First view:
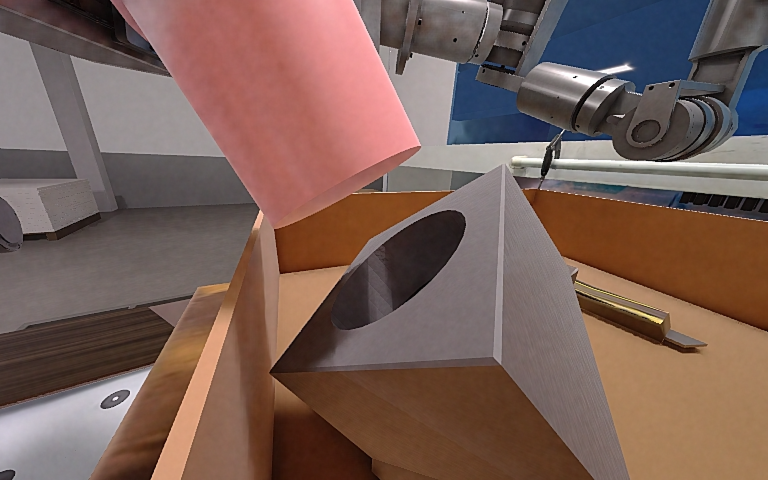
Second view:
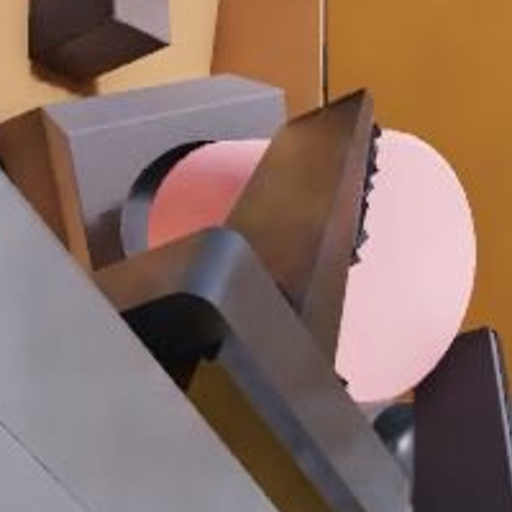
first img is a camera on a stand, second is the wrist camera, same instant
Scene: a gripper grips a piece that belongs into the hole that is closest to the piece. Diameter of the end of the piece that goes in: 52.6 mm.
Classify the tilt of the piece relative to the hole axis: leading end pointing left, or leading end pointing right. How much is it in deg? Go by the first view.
left, 11 degrees
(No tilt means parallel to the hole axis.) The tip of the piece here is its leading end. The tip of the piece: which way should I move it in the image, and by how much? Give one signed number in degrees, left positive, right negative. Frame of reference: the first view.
-11°
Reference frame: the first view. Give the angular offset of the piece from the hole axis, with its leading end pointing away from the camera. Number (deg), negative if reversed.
-4
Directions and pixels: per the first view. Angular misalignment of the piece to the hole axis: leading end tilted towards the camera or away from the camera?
towards
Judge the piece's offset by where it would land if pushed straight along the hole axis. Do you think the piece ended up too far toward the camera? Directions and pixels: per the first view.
No
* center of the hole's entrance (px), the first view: (392, 261)
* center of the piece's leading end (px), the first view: (349, 189)
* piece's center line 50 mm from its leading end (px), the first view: (262, 34)
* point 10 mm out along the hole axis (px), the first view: (373, 239)
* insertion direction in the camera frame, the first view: [0.62, 0.74, 0.24]
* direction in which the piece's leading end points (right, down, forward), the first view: [0.48, 0.86, 0.17]
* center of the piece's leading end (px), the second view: (231, 225)
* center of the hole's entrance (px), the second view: (200, 216)
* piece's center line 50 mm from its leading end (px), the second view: (325, 250)
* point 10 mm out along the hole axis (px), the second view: (211, 226)
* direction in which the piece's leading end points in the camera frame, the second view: [-0.59, 0.01, 0.81]
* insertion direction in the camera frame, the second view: [-0.53, -0.19, 0.82]
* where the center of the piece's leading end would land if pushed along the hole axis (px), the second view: (199, 200)
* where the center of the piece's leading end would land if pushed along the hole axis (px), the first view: (399, 250)
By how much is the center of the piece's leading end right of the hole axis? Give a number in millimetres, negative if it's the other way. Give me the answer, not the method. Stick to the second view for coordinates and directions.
-0.1
